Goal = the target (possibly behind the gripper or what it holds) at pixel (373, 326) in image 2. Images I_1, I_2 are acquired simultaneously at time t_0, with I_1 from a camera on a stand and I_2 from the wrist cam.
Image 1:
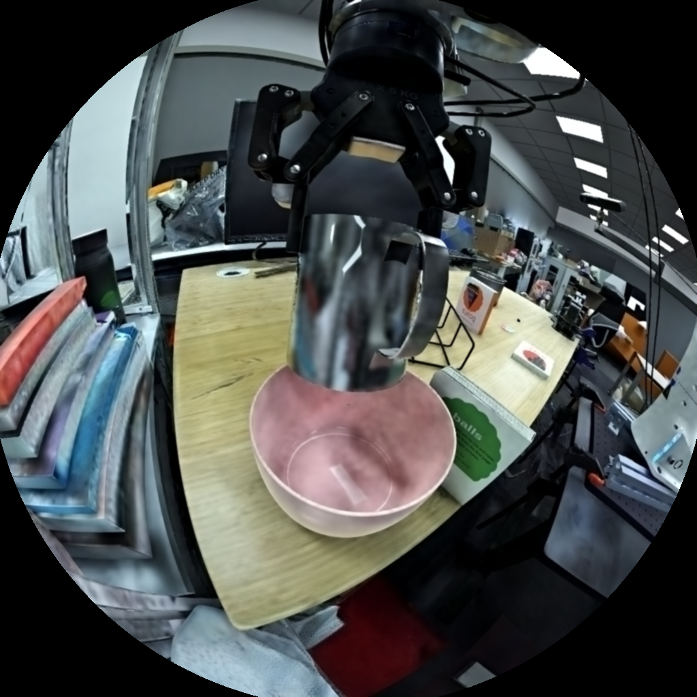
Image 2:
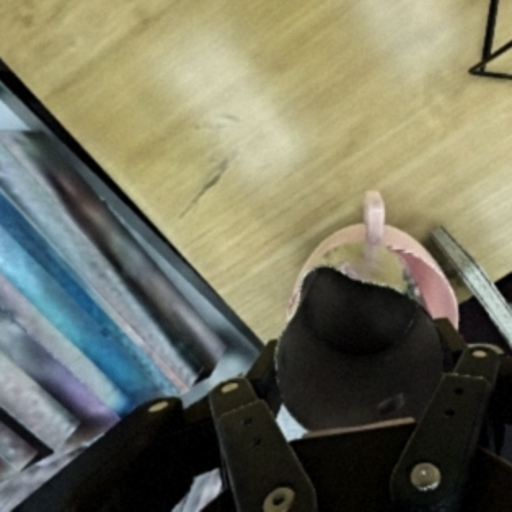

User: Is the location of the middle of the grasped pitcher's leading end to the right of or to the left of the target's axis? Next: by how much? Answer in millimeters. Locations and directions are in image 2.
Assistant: left, 8 mm
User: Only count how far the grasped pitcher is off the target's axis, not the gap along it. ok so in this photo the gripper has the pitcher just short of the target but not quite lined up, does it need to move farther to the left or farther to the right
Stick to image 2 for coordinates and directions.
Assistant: farther to the right
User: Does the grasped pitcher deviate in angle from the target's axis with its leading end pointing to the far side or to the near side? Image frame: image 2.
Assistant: far side
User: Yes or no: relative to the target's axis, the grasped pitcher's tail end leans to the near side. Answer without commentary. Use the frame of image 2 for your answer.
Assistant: yes
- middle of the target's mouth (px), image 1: (357, 412)
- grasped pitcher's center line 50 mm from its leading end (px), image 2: (361, 330)
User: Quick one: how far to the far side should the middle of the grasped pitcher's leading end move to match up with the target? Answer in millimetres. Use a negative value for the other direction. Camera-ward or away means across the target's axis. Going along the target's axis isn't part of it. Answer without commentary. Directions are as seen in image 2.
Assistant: 31
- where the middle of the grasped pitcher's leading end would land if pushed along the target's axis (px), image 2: (360, 288)
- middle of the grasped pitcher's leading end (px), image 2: (360, 299)
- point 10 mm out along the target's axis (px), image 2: (374, 334)
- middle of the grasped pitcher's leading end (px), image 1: (346, 359)
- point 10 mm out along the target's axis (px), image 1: (360, 401)
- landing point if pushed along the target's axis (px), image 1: (343, 376)
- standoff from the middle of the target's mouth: 15 mm
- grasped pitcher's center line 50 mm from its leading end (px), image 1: (357, 282)
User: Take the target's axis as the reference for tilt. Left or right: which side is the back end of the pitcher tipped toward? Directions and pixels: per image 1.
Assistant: Left
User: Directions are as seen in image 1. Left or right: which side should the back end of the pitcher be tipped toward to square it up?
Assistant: Right
